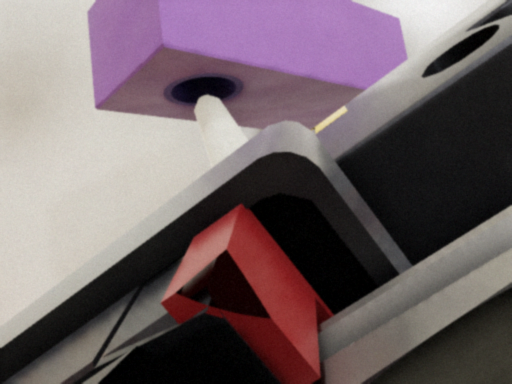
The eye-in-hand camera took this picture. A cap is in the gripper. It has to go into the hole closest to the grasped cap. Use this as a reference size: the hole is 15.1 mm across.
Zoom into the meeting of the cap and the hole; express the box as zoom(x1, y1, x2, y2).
zoom(150, 30, 290, 170)
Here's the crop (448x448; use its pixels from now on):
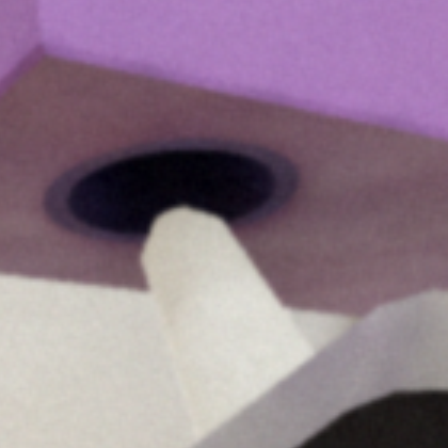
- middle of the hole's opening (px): (172, 194)
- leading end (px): (171, 219)
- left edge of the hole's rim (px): (67, 205)
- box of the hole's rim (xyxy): [67, 149, 276, 234]
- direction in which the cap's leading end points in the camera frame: [-0.43, -0.87, 0.23]
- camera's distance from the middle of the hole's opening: 12.5 cm
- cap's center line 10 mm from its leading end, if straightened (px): (188, 351)
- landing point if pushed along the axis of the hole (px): (168, 193)
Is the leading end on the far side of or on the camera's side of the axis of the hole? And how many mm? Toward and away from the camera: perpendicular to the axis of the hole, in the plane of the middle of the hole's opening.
camera's side, 0.3 mm
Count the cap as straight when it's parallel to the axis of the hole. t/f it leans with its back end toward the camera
true
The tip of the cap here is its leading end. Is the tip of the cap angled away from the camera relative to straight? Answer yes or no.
yes
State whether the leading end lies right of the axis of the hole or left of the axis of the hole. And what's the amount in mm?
left, 0.3 mm
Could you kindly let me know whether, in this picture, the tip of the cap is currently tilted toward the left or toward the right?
The tip is tilted toward the left.
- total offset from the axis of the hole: 0.5 mm
